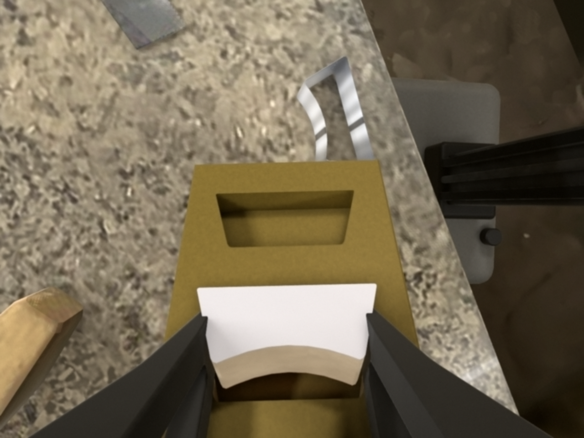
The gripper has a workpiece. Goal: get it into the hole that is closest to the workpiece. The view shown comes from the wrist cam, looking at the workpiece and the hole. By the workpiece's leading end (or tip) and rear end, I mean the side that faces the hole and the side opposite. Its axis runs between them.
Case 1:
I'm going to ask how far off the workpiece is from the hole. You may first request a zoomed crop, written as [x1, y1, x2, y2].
[140, 98, 480, 438]
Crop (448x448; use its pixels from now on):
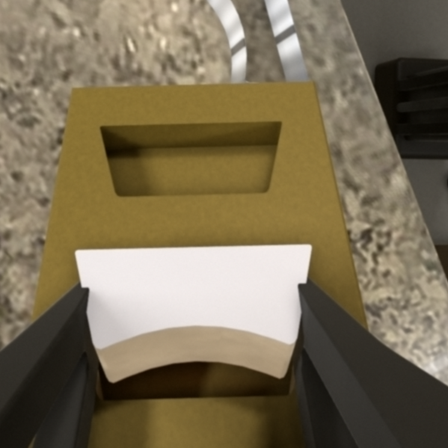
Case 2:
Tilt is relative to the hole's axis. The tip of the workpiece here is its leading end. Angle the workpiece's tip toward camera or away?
away
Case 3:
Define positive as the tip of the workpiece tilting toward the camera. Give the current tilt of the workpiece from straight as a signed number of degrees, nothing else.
2
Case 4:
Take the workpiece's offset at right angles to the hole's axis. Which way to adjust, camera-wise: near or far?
Near.
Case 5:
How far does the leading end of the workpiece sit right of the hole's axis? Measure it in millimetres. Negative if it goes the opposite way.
0.4
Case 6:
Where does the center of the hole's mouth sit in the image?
[194, 337]
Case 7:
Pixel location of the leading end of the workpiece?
[195, 332]
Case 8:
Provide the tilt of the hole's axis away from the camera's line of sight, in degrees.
21
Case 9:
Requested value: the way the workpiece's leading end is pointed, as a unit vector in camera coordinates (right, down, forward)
[0.01, 0.65, 0.76]
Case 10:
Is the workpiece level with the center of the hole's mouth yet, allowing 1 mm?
yes
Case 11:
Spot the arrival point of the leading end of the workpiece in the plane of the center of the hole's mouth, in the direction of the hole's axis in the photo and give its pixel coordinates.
[195, 333]
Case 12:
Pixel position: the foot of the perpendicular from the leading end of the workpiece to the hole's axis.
[194, 335]
